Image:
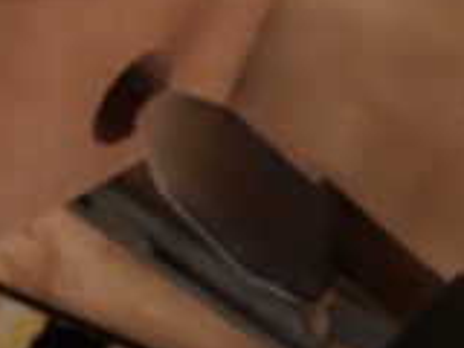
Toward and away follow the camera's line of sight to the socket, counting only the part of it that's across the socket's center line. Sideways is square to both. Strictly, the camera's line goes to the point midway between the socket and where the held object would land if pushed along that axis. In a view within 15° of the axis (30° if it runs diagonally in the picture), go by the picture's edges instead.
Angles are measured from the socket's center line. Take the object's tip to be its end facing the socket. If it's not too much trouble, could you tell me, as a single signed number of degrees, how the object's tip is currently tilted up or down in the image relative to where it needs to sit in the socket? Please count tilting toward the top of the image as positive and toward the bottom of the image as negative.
+8°
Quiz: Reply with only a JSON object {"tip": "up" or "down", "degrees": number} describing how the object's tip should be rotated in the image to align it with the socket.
{"tip": "down", "degrees": 8}
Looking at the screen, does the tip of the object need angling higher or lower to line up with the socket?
Lower
